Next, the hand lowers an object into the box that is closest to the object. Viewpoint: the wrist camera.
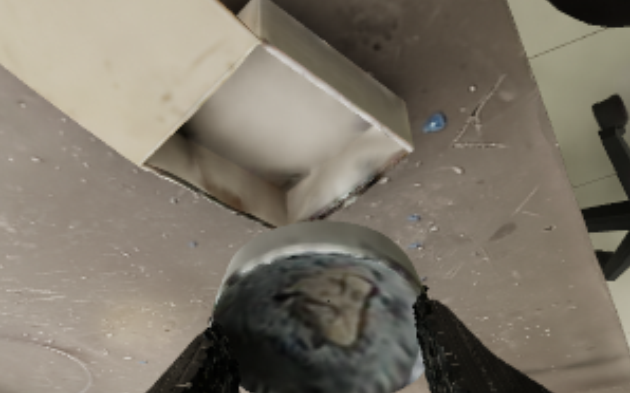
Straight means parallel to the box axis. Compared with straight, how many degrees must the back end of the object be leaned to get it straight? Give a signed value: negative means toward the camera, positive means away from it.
+19°
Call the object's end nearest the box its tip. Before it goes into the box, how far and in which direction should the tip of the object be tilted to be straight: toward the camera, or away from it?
19° toward the camera
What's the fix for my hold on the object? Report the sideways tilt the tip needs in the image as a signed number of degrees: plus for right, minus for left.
-2°
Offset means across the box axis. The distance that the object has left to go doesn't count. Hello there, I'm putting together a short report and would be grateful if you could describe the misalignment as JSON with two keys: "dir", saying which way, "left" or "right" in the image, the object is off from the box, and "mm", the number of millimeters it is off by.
{"dir": "right", "mm": 10.7}
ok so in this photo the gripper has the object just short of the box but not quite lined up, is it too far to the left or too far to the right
too far to the right
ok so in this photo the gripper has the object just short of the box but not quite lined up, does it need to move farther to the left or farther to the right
farther to the left
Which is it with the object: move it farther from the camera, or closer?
Move it closer to the camera, 8.0 mm.
